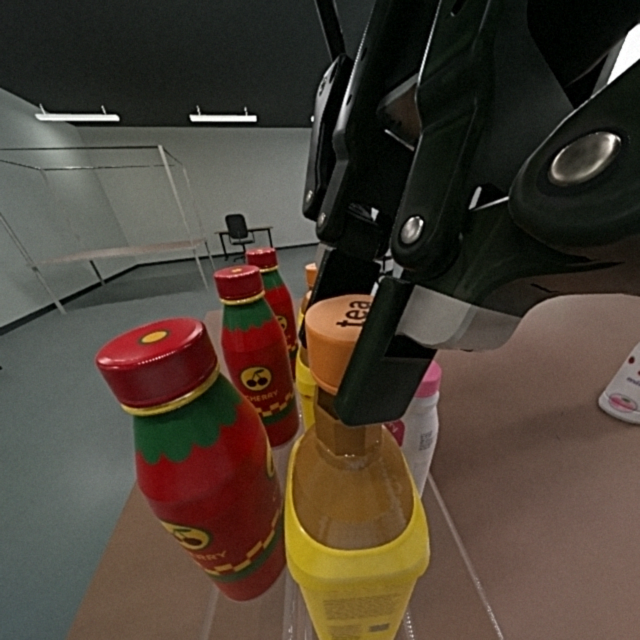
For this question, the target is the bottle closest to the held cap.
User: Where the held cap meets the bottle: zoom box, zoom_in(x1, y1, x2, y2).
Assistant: zoom_in(250, 250, 450, 450)
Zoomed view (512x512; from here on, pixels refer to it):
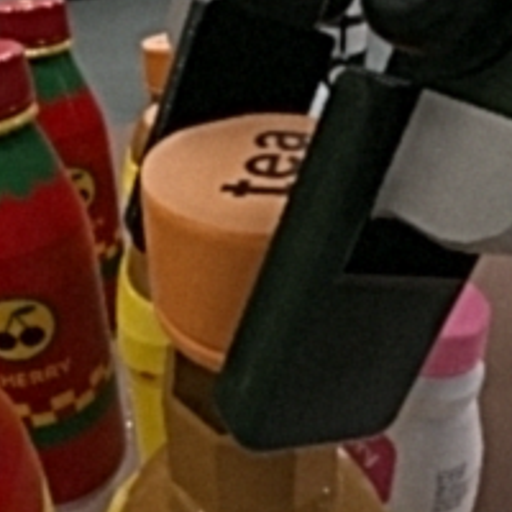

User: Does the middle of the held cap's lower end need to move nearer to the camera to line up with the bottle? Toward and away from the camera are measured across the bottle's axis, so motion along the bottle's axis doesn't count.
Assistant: Yes

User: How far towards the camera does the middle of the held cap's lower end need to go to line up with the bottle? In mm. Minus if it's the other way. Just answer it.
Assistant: 3

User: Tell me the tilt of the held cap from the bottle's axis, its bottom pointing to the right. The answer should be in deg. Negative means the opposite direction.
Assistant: 0

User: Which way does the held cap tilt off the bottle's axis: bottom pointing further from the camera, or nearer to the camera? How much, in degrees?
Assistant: Further, 1°

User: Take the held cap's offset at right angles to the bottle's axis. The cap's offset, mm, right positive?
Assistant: 3 mm

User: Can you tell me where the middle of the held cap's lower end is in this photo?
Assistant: (266, 296)

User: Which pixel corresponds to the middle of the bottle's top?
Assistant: (248, 369)

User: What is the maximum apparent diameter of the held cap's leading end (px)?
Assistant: 234 px

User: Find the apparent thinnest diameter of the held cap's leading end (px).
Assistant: 154 px

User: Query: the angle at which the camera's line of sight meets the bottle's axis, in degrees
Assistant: 44°

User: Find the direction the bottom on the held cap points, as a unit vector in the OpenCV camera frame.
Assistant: [0.08, 0.88, 0.47]

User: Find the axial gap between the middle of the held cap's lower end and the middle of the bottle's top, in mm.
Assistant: 10 mm

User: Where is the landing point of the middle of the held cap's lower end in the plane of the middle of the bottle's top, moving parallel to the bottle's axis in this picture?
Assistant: (266, 352)

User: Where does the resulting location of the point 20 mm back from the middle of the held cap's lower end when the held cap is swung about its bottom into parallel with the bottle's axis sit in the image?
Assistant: (266, 165)
